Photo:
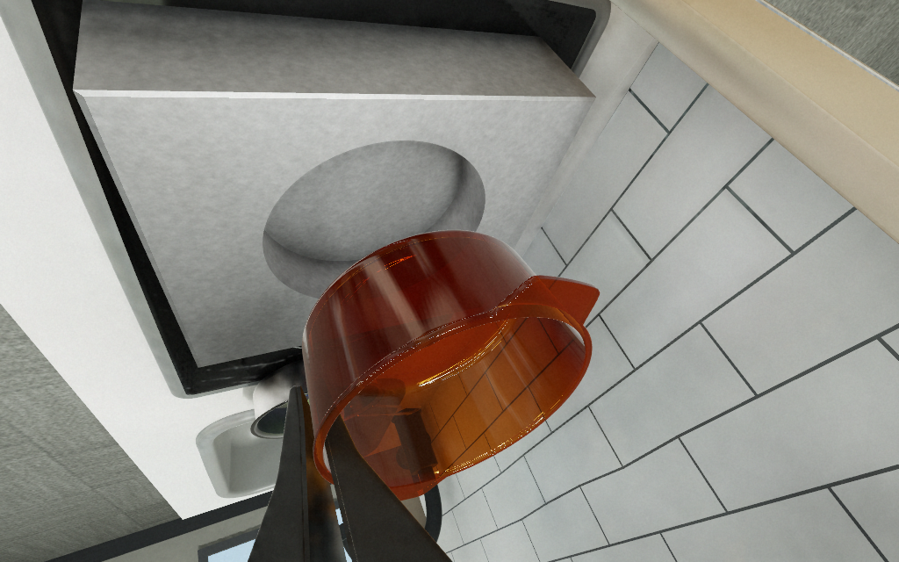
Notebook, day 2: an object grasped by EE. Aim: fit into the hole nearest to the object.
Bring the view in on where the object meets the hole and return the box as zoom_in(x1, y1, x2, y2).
zoom_in(140, 10, 650, 520)
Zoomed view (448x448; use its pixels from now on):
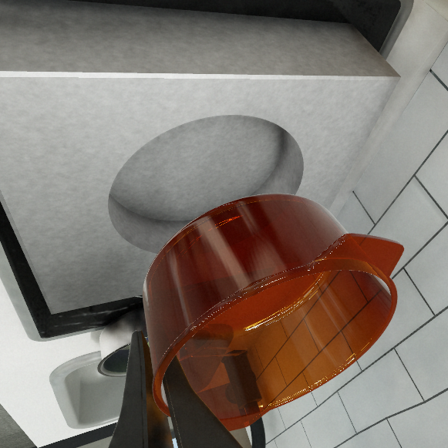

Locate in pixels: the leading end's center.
[247, 272]

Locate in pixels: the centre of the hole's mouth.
[213, 197]

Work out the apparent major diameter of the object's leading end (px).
203 px

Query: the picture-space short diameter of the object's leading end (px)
125 px

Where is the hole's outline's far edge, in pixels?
[232, 244]

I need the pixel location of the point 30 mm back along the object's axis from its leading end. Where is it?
[276, 334]

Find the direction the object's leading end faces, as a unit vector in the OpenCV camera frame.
[-0.38, -0.66, 0.65]

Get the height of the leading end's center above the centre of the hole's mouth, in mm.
37 mm

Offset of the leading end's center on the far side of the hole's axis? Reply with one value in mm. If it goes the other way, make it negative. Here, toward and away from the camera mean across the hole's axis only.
5

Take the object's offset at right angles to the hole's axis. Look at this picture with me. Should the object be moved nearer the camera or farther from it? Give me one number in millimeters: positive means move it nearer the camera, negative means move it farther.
+5 mm

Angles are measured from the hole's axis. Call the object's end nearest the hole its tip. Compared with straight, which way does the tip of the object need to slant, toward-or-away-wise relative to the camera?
Toward the camera
